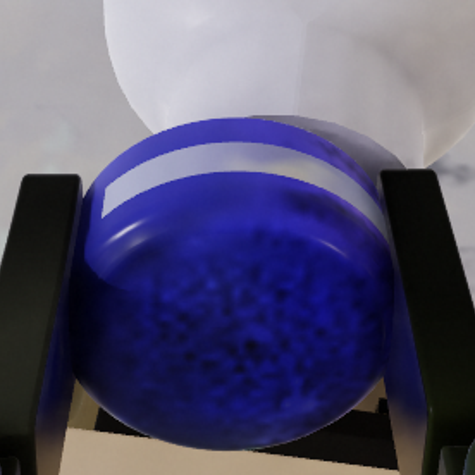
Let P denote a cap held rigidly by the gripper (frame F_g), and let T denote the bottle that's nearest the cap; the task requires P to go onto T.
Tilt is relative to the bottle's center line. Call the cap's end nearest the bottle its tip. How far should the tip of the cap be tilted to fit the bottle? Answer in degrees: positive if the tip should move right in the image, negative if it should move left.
+6°

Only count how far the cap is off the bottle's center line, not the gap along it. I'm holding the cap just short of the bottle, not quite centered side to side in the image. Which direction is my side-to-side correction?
Rightward.

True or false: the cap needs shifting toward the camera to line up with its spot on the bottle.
True

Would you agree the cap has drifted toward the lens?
No

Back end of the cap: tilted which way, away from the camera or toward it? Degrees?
Toward the camera, 7°

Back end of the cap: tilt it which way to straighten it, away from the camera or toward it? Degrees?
Away from the camera, 7°

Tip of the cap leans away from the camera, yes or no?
Yes
